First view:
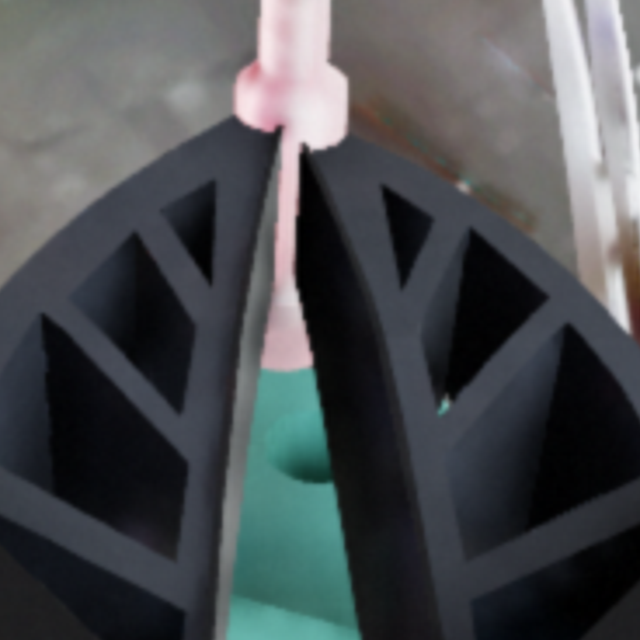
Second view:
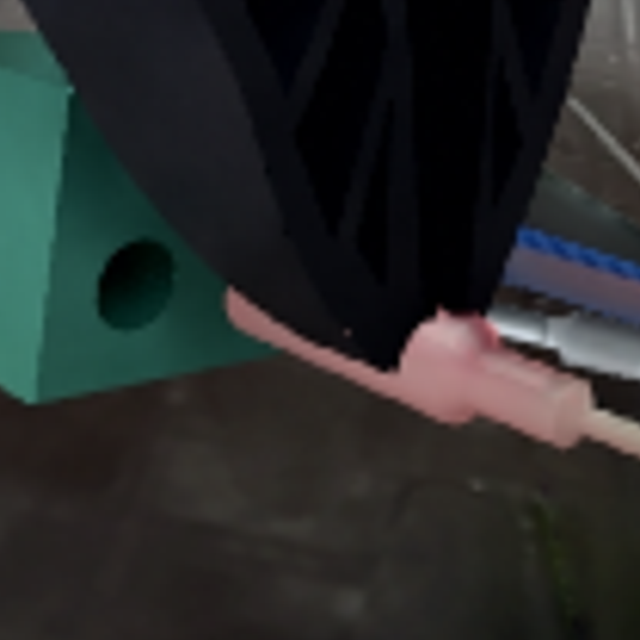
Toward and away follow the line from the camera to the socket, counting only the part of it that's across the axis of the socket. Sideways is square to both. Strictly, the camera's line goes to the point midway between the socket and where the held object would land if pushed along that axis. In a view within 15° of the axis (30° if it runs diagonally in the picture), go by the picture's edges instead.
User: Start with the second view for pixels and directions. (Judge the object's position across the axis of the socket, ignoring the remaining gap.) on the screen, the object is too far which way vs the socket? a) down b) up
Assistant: b
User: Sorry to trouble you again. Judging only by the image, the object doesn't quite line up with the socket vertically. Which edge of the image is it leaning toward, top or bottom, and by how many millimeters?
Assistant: Top, 5.3 mm
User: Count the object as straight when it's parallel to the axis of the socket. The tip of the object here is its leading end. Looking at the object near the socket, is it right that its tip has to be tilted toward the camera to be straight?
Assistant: No
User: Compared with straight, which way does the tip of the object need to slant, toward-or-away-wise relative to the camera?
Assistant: Away from the camera
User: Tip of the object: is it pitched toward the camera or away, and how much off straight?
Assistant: Toward, 1.6°
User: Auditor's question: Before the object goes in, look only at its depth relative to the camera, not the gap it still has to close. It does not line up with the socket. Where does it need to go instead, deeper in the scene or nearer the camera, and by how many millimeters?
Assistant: Nearer the camera, 1.5 mm
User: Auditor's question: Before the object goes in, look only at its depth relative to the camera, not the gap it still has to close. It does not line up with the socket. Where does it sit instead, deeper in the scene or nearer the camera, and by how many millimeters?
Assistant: Deeper in the scene, 1.5 mm
